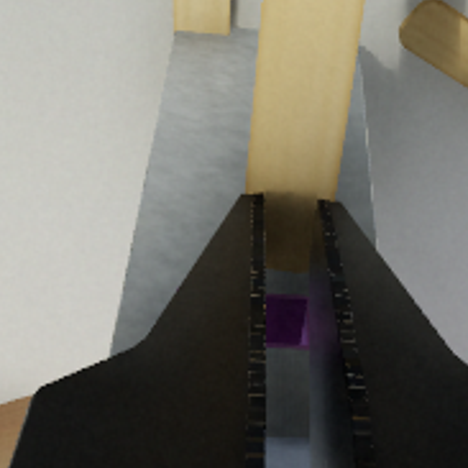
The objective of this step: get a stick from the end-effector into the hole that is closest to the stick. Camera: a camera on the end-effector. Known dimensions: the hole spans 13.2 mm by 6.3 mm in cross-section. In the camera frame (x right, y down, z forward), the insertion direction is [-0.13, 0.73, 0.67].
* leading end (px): (281, 266)
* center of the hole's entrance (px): (246, 318)
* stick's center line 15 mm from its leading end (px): (298, 131)
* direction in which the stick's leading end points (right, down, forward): [-0.14, 0.87, 0.47]
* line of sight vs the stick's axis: 56 degrees
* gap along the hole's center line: 9 mm
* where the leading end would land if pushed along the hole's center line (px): (274, 323)
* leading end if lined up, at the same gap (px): (251, 261)
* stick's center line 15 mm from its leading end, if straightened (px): (295, 152)
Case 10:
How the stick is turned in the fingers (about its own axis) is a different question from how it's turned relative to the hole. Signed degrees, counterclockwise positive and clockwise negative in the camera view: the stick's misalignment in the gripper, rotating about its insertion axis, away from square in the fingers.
-7°
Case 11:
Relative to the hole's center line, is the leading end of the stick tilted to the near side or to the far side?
near side
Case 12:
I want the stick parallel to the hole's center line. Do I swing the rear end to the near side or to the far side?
near side
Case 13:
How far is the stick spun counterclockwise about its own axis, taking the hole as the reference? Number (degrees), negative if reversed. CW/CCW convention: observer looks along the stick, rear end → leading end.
-7
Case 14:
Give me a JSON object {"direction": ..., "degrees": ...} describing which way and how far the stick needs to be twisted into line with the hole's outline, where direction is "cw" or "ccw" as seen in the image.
{"direction": "ccw", "degrees": 7}
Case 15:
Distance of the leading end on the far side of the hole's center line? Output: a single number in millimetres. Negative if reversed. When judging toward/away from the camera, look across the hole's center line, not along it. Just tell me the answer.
0
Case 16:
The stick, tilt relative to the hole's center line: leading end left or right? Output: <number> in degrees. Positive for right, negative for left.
-1
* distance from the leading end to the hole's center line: 3 mm
